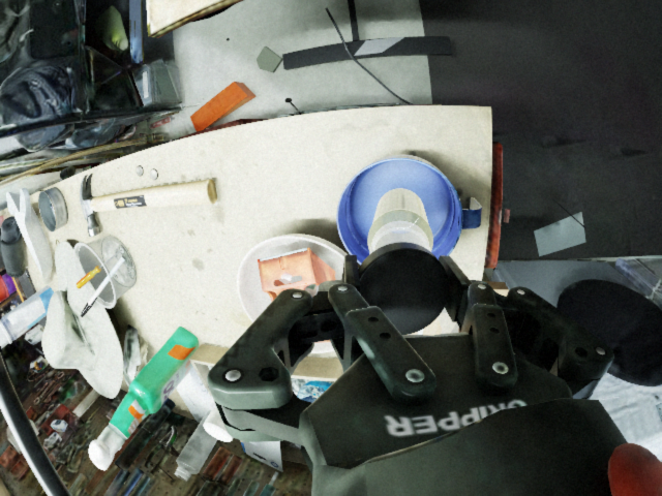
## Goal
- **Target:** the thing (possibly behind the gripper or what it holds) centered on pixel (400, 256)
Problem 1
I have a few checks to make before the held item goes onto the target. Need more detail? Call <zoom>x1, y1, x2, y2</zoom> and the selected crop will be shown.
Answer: <zoom>330, 190, 500, 360</zoom>
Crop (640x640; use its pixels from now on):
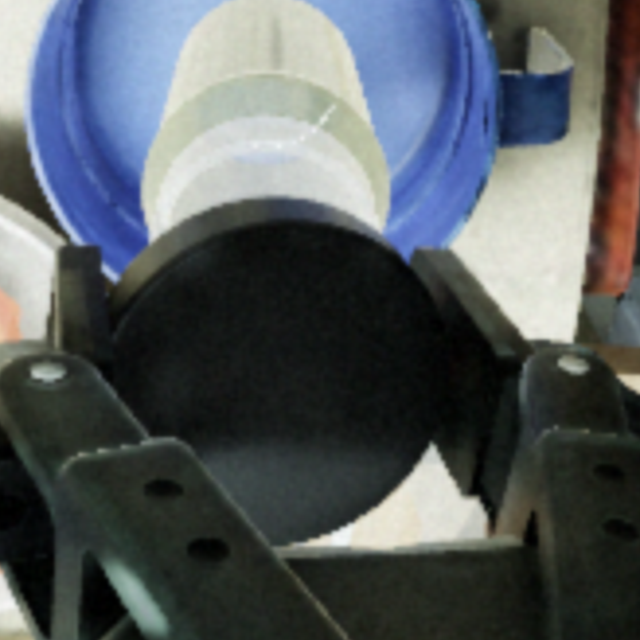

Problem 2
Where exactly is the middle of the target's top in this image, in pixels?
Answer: (265, 248)

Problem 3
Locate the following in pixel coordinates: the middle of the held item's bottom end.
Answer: (263, 362)

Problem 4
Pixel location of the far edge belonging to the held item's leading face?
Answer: (260, 509)

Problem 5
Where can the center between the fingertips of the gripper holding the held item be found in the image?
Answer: (248, 296)

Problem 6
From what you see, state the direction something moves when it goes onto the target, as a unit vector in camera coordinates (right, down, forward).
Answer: [0.22, -0.40, 0.89]

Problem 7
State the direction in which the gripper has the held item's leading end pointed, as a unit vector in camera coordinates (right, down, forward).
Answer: [0.04, -0.31, 0.95]

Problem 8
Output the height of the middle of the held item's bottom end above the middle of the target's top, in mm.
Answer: 37 mm

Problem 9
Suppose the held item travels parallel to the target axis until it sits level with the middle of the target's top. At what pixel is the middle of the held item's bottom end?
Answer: (265, 251)

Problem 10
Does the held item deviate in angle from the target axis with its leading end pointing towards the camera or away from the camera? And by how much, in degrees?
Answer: away, 6°

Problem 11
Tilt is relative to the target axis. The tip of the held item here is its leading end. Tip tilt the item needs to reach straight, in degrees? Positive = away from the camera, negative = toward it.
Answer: -6°

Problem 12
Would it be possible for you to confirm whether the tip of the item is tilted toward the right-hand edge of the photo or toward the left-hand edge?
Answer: It is tilted toward the left-hand edge.

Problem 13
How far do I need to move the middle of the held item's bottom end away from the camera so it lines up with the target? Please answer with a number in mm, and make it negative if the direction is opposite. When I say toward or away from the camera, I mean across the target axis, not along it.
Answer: 0

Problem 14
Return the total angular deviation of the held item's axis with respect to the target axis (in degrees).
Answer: 12°
